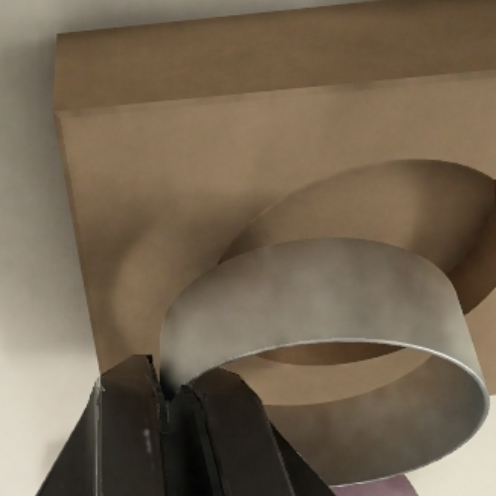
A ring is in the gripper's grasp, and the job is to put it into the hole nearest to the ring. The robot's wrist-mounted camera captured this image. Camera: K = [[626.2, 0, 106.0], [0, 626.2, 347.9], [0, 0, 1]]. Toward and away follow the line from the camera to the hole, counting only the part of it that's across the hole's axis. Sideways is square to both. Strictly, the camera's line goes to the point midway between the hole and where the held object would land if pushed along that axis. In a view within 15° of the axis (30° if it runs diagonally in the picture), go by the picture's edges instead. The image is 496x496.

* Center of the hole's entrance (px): (356, 281)
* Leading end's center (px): (301, 337)
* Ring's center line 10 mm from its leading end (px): (308, 388)
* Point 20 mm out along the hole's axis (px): (390, 378)
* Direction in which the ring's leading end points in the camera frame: [0.07, -0.82, 0.57]
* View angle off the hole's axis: 51 degrees
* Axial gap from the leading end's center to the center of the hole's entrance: 9 mm
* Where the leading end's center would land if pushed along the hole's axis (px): (291, 297)

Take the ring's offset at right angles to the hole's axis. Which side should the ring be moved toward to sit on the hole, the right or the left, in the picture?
right

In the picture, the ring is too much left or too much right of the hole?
Too much left

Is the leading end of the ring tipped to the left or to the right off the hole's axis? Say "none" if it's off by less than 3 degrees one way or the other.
Right

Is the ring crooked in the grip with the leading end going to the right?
Yes
